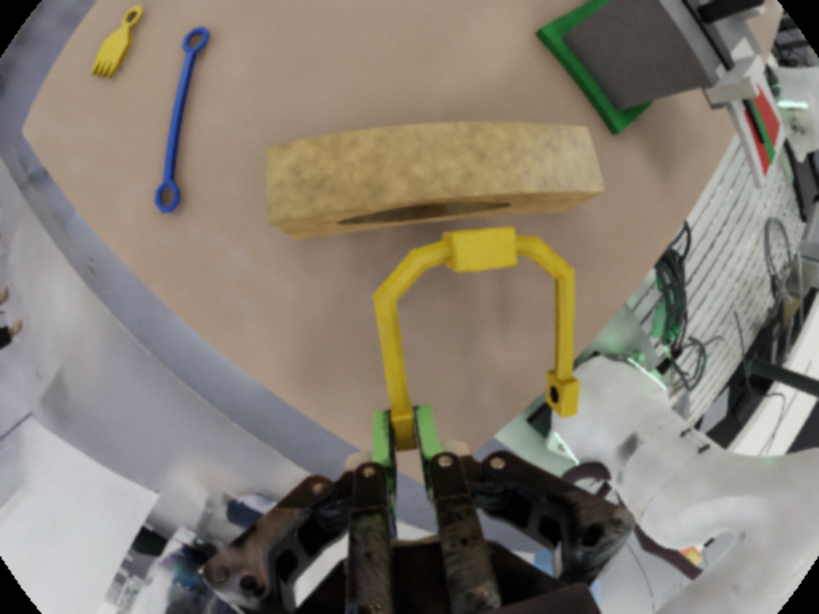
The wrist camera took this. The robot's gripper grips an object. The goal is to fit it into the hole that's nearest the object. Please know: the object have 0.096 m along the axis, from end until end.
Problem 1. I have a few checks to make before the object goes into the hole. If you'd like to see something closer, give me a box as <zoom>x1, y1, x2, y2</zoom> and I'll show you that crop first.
<zoom>260, 60, 740, 540</zoom>
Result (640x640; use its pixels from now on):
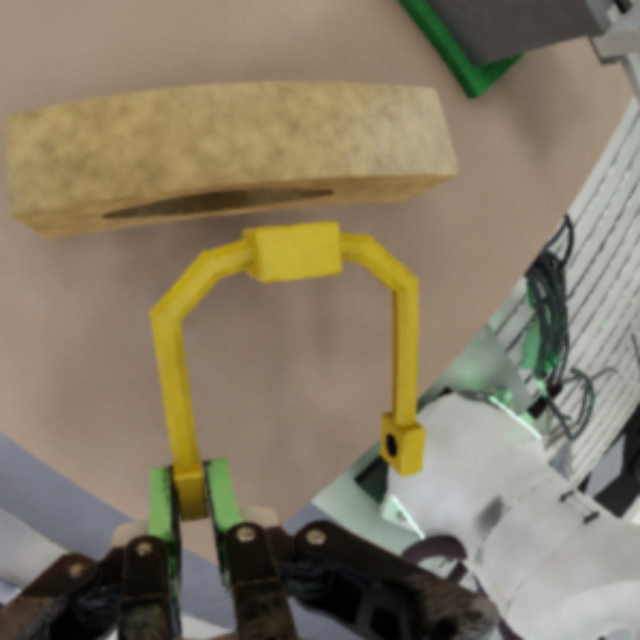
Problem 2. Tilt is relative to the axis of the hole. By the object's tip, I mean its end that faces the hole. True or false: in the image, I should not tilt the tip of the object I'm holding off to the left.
False
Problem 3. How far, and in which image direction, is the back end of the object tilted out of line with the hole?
2° to the left
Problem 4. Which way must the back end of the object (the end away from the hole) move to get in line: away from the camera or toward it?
Toward it
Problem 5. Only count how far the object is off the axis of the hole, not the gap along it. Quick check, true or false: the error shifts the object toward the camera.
True
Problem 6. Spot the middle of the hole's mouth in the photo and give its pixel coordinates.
(221, 201)
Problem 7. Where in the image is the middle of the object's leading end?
(287, 225)
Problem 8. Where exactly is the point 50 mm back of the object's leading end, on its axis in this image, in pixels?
(299, 374)
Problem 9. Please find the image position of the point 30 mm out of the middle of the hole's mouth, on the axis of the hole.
(233, 285)
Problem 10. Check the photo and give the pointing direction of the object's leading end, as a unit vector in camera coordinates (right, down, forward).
[-0.12, -0.97, -0.22]
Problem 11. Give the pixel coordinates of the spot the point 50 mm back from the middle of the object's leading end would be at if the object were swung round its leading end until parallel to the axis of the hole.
(308, 381)
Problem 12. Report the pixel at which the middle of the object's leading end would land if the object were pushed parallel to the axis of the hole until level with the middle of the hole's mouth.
(280, 183)
